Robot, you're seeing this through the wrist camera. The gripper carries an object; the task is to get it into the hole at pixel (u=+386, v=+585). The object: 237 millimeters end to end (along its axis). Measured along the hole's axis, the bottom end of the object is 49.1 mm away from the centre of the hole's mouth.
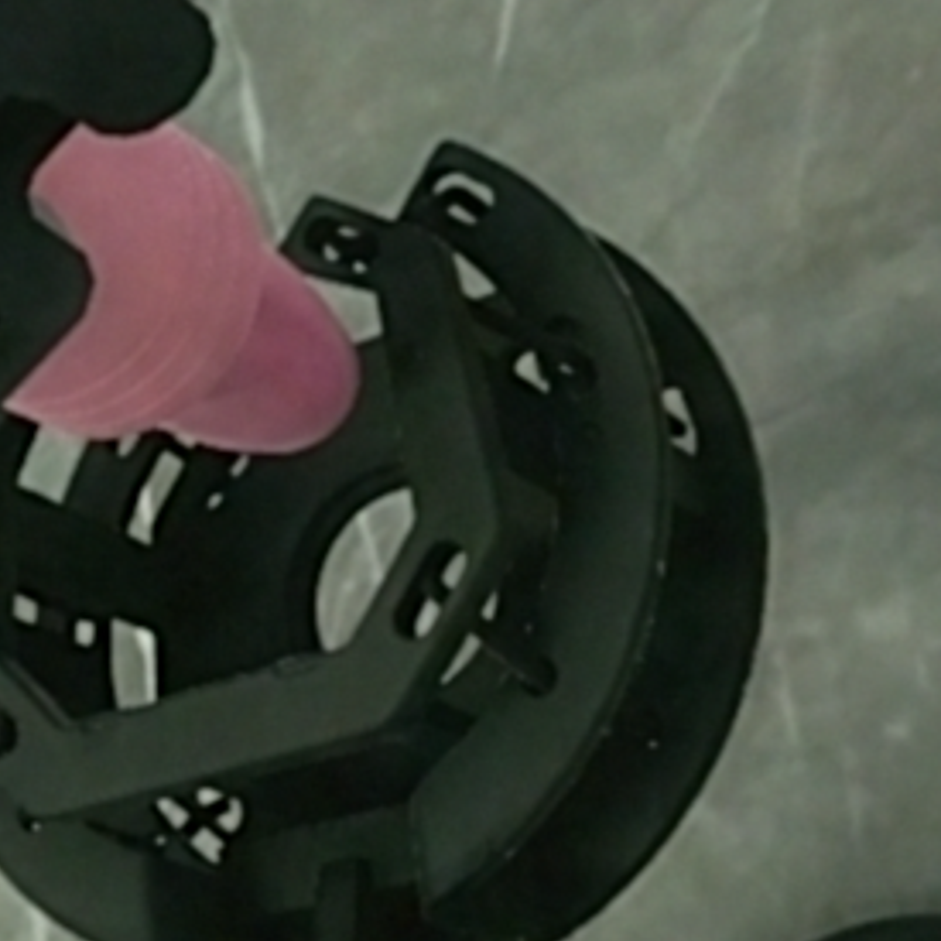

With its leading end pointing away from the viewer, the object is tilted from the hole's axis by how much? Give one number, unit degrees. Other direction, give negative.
7
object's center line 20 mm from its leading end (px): (205,330)
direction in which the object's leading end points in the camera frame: [0.57, 0.36, 0.74]
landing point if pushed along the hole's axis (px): (514,516)

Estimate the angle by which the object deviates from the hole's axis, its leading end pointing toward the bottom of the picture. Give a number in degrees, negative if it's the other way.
-1
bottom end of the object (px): (295,382)

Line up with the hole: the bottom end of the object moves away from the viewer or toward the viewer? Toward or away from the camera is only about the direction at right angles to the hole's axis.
away
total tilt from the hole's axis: 7 deg
